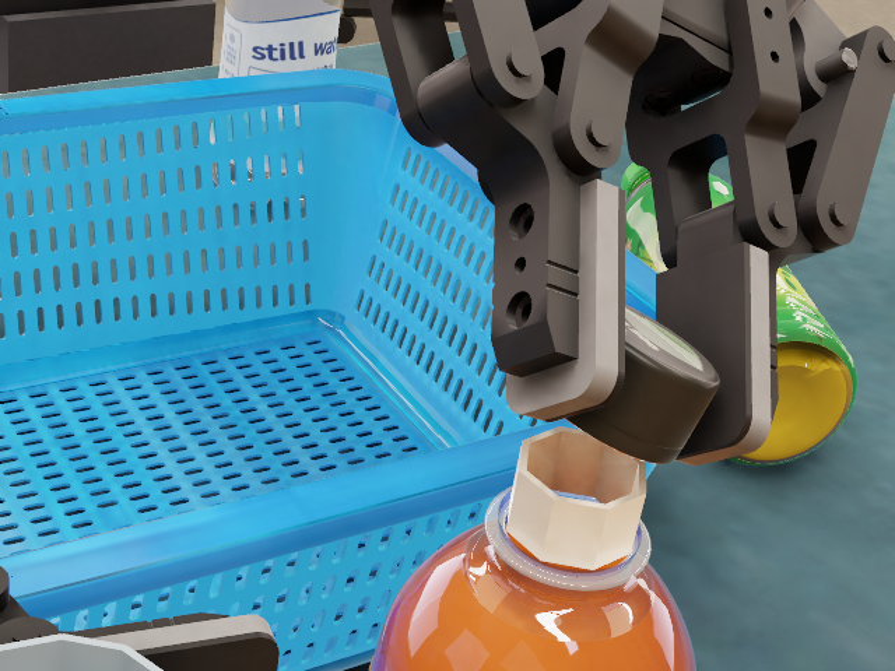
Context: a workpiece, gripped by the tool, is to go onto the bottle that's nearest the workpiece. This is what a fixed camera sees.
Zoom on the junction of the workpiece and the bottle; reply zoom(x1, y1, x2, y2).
zoom(400, 280, 720, 600)
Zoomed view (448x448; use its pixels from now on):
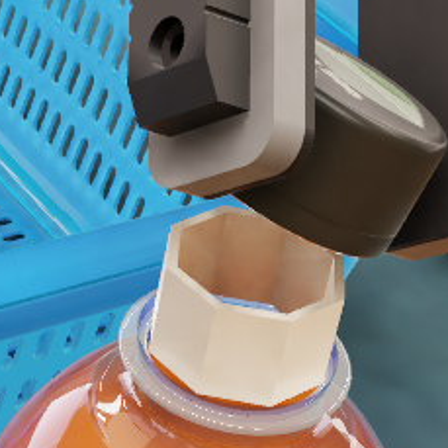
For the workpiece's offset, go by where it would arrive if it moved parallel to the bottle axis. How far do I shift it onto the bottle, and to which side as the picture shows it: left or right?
0.7 mm to the left
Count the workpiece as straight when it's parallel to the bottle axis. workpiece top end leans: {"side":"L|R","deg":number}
{"side":"R","deg":18}
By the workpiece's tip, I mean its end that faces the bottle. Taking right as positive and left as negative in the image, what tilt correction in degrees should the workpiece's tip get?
18°
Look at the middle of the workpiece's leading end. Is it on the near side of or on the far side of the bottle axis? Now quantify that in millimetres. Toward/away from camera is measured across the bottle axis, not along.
2.1 mm to the near side
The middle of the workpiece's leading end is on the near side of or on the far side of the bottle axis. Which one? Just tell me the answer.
near side
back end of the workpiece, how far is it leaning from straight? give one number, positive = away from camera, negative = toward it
+16°
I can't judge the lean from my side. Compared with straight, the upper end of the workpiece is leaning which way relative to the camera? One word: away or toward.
away
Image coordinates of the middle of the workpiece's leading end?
[280, 189]
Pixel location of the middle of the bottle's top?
[257, 262]
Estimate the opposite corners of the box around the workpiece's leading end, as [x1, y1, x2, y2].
[176, 121, 384, 260]
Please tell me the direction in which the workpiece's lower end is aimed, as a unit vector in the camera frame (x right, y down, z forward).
[-0.48, 0.83, 0.28]
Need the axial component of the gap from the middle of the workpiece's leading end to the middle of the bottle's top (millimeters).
13.3
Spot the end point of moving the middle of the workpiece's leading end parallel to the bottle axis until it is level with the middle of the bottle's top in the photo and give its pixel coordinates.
[261, 272]
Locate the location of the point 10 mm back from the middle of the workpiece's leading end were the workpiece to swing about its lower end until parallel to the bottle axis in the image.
[295, 123]
